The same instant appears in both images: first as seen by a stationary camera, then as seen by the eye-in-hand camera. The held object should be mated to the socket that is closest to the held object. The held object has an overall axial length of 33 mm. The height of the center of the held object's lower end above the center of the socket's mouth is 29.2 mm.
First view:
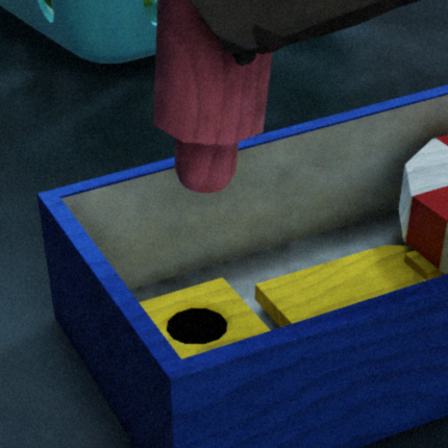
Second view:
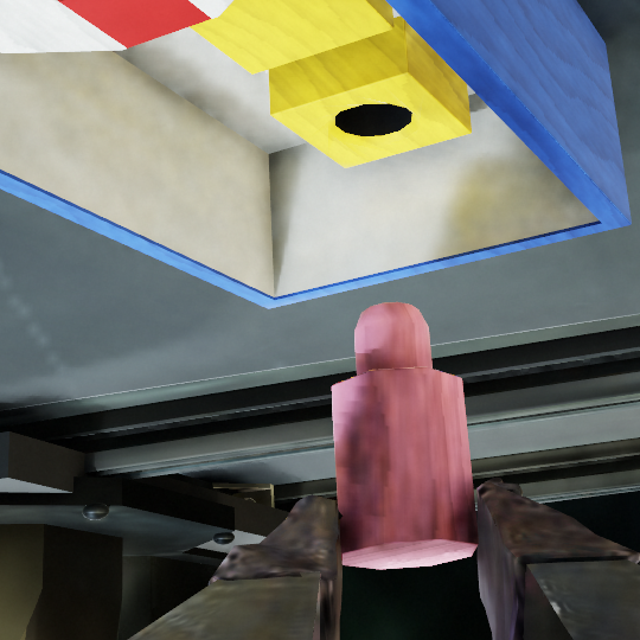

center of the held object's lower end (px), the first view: [204, 182]
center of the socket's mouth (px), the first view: [196, 322]
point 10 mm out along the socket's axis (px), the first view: [195, 277]
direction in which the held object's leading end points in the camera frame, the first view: [-0.01, 0.74, 0.67]
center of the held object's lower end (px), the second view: [389, 312]
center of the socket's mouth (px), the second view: [374, 125]
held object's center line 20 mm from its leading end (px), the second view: [401, 454]
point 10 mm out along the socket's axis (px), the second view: [378, 188]
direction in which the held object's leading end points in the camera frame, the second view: [-0.08, -0.92, 0.39]
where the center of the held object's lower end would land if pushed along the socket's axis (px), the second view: [375, 119]
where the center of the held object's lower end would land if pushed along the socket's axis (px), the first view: [205, 322]

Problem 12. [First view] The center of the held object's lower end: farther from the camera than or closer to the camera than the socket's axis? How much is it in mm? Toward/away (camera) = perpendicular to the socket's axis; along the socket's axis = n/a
0 mm

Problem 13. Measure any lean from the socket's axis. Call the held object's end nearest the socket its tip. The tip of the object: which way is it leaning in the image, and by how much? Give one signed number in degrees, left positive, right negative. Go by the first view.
5°

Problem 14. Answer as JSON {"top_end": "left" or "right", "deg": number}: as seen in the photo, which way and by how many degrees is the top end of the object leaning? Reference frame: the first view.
{"top_end": "right", "deg": 5}

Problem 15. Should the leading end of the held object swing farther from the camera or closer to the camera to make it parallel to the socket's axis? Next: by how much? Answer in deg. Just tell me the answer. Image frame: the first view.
0 degrees

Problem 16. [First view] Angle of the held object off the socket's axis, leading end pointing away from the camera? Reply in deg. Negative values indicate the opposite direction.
0

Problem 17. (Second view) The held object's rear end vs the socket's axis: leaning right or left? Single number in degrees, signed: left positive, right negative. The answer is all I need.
0
